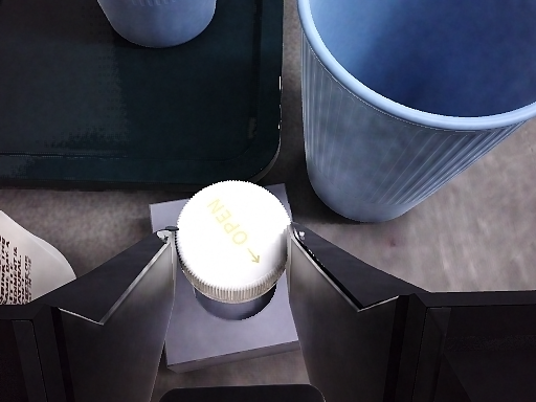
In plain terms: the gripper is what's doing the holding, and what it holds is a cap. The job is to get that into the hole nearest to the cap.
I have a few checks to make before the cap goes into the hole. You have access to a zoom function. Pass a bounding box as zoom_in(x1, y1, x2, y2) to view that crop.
zoom_in(110, 150, 360, 400)
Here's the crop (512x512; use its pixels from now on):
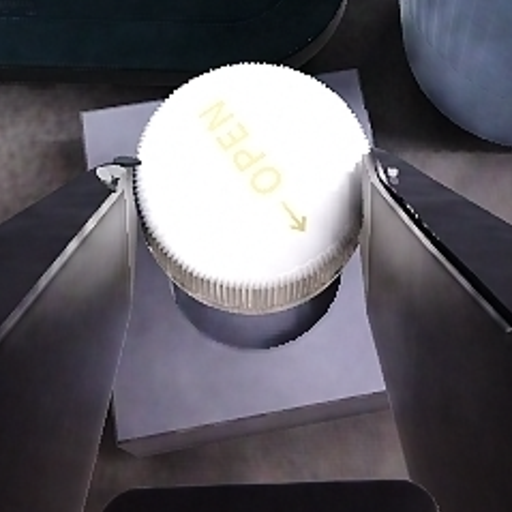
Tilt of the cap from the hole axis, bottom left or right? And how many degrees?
Left, 1°
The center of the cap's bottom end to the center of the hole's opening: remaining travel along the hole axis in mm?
Unclear from nearly end-on: probably 42 to 62 mm. A side view would settle it.
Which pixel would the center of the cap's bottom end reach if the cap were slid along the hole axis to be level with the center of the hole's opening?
(262, 283)
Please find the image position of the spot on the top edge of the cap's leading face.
(257, 104)
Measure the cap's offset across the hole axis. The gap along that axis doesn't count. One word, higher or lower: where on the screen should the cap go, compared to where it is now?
higher
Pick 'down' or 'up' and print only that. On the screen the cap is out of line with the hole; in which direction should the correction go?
up
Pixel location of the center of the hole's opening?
(255, 260)
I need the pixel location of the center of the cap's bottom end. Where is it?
(254, 205)
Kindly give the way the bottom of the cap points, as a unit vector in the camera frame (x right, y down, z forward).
[-0.05, 0.38, 0.92]
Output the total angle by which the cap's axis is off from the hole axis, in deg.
1°
